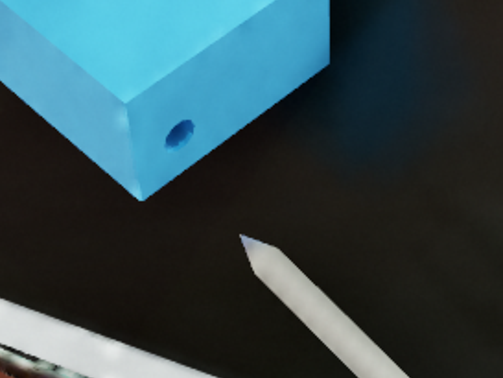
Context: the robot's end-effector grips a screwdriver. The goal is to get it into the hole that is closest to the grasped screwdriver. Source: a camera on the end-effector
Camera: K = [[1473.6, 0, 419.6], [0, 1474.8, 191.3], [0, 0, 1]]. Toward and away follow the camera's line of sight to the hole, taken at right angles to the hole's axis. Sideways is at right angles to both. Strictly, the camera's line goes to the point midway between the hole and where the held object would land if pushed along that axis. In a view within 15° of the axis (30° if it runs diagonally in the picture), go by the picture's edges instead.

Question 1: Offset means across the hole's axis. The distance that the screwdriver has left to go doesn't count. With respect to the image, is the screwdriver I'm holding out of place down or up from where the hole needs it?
down
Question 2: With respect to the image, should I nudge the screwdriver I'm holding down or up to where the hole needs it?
up
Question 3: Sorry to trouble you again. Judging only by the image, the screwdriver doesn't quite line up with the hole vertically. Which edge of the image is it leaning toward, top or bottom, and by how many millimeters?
Bottom, 5 mm
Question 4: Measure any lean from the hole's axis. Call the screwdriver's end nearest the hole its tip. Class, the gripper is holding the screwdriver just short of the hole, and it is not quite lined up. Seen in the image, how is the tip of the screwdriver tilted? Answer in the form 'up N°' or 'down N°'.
up 4°
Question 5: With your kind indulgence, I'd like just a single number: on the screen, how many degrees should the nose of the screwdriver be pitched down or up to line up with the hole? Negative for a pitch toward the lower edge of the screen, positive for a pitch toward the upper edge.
-4°
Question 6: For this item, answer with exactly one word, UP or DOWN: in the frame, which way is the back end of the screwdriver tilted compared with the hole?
DOWN
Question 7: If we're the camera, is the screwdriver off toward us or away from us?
toward us
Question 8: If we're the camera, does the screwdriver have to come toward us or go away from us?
away from us
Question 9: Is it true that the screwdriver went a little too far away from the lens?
No
